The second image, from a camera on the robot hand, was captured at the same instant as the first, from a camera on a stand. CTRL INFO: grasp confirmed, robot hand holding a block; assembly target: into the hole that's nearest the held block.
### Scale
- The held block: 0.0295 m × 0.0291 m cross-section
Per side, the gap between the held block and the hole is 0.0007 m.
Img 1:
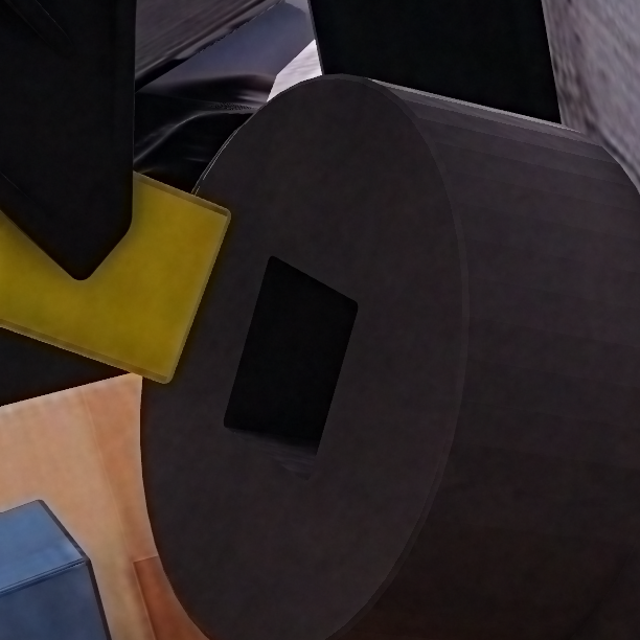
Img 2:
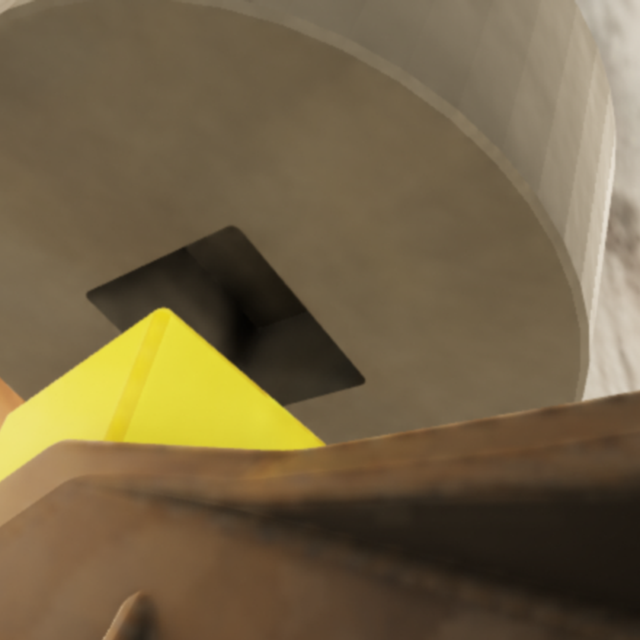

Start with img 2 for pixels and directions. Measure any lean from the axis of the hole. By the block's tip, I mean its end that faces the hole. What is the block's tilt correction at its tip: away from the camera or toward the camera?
The tip needs 8° toward the camera.
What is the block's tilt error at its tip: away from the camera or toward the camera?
The tip is off by 8° away from the camera.
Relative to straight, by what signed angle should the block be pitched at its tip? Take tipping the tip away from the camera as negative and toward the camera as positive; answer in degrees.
+8°
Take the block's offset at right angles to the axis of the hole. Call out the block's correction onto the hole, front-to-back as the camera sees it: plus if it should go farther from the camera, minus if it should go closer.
+10.5 mm
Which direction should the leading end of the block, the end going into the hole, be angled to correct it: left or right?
right
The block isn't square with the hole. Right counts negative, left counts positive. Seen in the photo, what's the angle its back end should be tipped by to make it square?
6°
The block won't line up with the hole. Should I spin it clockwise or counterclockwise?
Spin it 6° clockwise.
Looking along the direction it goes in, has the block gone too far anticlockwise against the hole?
Yes
